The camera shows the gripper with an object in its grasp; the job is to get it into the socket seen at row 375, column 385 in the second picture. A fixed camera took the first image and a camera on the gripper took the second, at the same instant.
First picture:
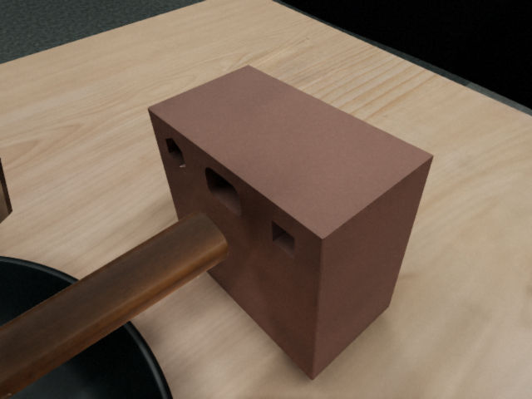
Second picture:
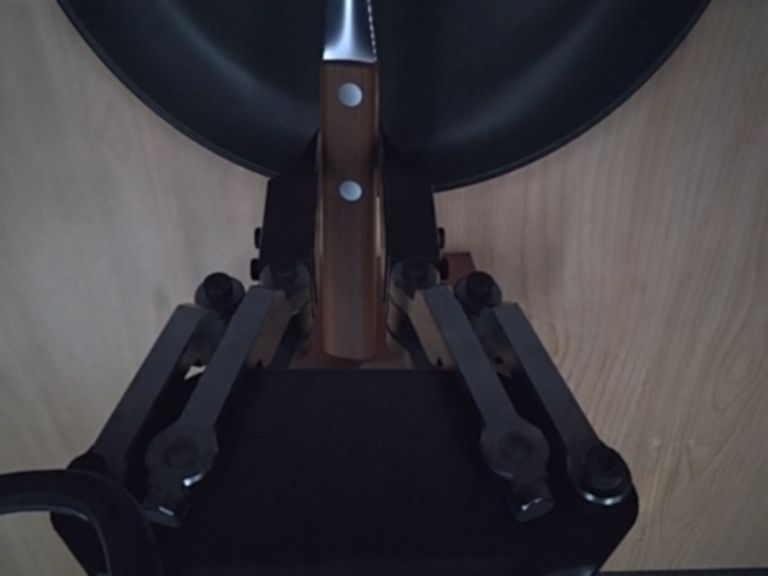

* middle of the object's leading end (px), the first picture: [216, 231]
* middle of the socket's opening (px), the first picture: [222, 191]
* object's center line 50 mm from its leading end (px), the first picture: [55, 331]
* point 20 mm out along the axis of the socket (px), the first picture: [171, 220]
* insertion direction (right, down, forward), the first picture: [0.75, -0.48, 0.46]
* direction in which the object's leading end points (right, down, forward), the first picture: [0.75, -0.47, 0.46]
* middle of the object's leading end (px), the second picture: [350, 349]
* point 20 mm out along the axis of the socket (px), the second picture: [387, 331]
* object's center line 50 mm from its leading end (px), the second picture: [349, 222]
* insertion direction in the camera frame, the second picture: [-0.02, 0.79, 0.61]
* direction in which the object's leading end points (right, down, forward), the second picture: [-0.03, 0.79, 0.61]
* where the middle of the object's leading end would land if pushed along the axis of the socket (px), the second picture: [350, 374]
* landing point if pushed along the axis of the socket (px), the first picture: [245, 212]

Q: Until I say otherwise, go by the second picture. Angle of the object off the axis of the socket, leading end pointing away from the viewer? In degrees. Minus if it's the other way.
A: 0

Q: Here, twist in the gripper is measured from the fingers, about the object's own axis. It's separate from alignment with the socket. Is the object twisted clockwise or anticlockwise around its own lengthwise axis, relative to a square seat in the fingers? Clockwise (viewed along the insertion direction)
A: clockwise

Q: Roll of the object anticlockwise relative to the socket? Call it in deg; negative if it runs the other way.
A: -17

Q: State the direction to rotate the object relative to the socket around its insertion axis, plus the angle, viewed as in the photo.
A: counterclockwise, 17°
